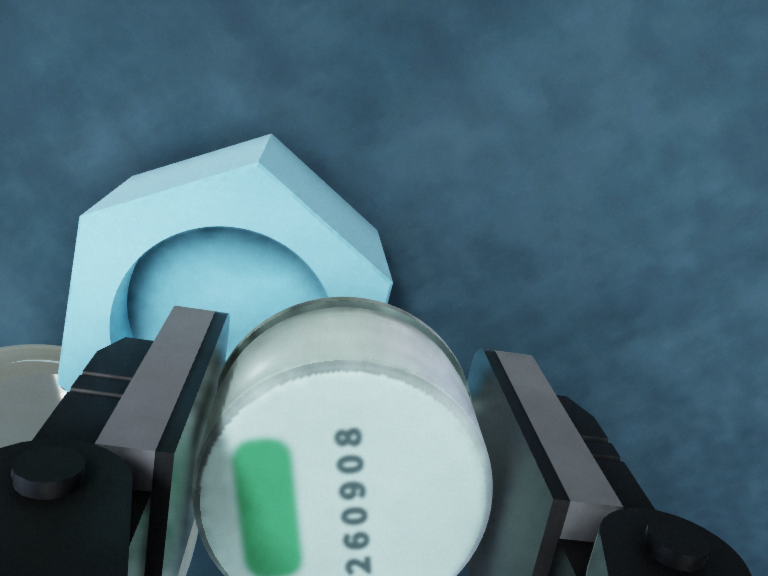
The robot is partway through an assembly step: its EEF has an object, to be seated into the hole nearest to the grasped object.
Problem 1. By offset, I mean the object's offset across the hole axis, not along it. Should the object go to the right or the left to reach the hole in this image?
The left
